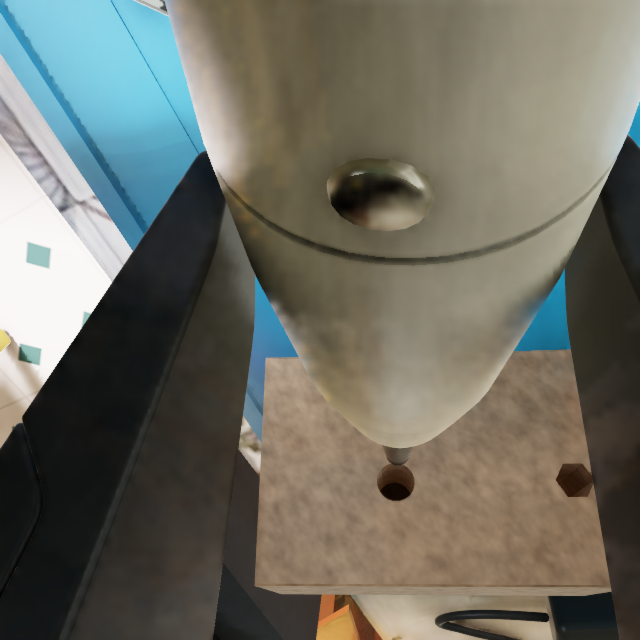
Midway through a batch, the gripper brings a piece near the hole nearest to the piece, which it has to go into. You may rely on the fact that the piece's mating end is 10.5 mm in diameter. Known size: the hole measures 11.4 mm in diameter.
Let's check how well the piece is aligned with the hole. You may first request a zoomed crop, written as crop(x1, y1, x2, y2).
crop(330, 420, 450, 540)
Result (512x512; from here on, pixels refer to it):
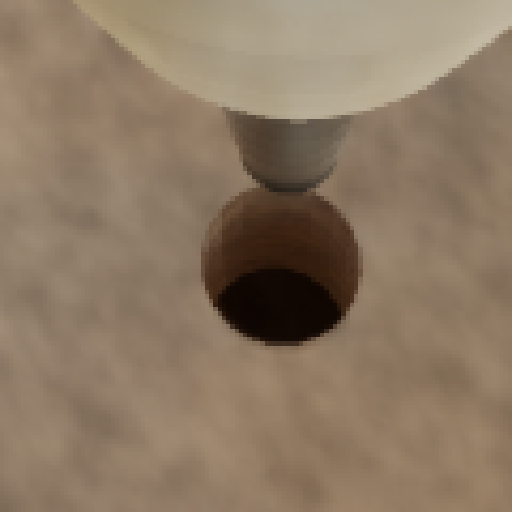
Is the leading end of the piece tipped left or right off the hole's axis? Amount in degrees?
0°
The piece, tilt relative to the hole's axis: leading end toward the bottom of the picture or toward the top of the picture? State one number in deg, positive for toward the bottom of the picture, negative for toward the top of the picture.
0
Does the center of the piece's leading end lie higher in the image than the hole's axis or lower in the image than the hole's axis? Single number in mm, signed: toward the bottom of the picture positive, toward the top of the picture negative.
-2.2
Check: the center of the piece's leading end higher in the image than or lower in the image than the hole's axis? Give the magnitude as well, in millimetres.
2.2 mm higher
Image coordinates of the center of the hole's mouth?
[280, 263]
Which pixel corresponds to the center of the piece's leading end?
[288, 144]
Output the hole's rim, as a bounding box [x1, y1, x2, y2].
[200, 184, 361, 344]
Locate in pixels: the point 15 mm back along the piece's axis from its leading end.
[290, 83]
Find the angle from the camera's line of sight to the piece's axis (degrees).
13
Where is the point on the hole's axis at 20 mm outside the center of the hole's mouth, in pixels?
[284, 201]
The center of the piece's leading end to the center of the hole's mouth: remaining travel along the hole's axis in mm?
Can't tell exactly from nearly end-on: probably 24 to 45 mm. A look from the side would settle it.
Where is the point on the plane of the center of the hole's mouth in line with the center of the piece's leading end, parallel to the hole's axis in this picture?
[283, 233]
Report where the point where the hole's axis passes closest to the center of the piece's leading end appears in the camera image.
[285, 178]
